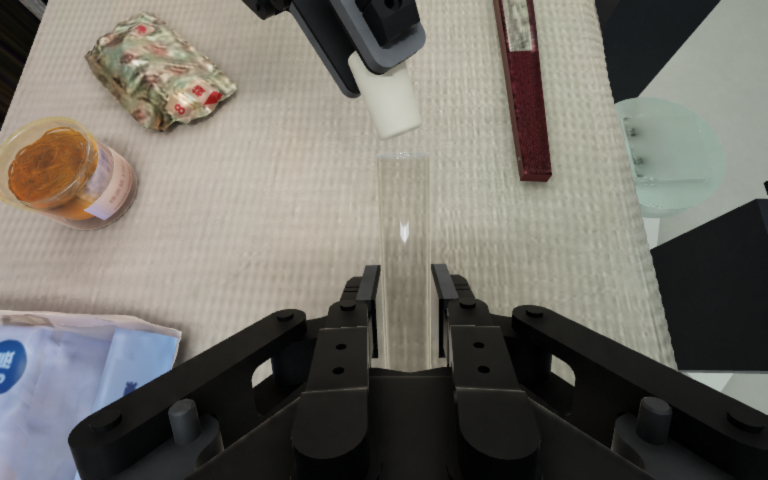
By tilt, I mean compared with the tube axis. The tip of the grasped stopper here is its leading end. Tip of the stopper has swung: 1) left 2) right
2

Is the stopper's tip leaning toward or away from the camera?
It's leaning toward the camera.
